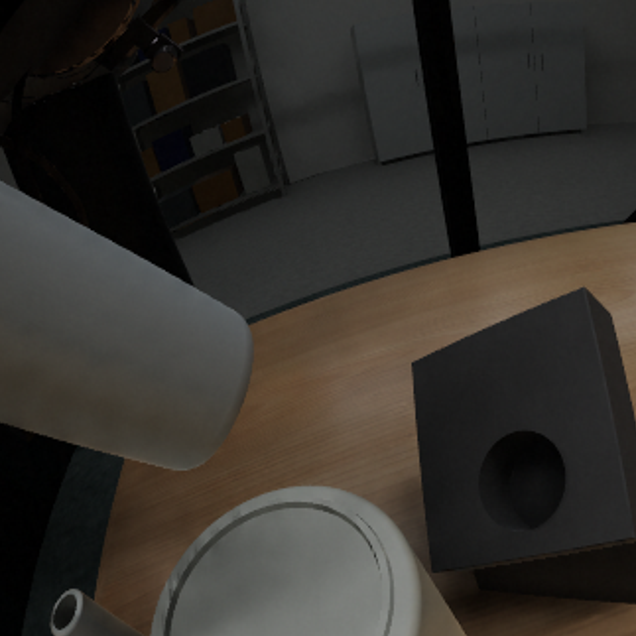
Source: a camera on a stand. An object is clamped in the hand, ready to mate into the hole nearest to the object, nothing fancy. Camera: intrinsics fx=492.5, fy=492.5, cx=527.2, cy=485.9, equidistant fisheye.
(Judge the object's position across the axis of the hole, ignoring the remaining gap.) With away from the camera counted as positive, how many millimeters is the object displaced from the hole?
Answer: -4.6 mm

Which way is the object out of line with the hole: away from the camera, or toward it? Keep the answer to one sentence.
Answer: It is out of line toward the camera.

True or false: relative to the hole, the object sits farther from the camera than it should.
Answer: False

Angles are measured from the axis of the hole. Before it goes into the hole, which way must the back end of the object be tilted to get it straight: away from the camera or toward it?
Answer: The back end must be tilted 8° away from the camera.

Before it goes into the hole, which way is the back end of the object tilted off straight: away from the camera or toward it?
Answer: The back end is tilted 8° toward the camera.

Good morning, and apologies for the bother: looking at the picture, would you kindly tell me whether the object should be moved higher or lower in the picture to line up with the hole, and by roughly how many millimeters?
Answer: Lower, by 4.3 mm

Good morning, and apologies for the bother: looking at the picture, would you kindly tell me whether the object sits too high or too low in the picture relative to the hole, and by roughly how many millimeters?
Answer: Too high, by 4.3 mm

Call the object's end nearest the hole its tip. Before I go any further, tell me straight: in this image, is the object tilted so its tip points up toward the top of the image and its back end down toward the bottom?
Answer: No

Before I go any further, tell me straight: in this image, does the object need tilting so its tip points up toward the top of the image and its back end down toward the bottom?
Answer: Yes

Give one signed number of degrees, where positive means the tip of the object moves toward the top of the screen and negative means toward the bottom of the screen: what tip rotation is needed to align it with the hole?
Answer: 7
